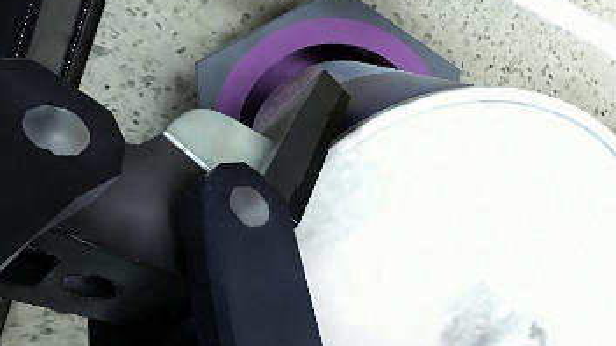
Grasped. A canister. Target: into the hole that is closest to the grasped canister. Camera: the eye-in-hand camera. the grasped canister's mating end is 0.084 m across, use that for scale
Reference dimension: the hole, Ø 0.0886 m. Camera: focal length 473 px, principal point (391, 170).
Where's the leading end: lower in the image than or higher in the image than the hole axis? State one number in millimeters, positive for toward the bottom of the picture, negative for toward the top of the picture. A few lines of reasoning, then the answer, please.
Leading end at (343, 155), hole at (336, 142)
Gap along the axis ≈ 5.8 mm
Pushed straight in, it lands at (341, 152)
Its miss has a component of 10.3 px toward the bottom of the picture
Scale that way ≈ 2.1 px/mm
Offset = 10.3 / 2.1 = 4.9 mm
So: 4.9

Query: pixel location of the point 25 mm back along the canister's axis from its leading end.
(354, 168)

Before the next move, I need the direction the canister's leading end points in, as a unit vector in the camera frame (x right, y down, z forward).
[-0.26, -0.25, 0.93]

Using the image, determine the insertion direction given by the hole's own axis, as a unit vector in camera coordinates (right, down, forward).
[-0.25, -0.25, 0.93]

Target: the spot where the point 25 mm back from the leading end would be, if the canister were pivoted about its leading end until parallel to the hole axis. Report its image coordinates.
(353, 168)
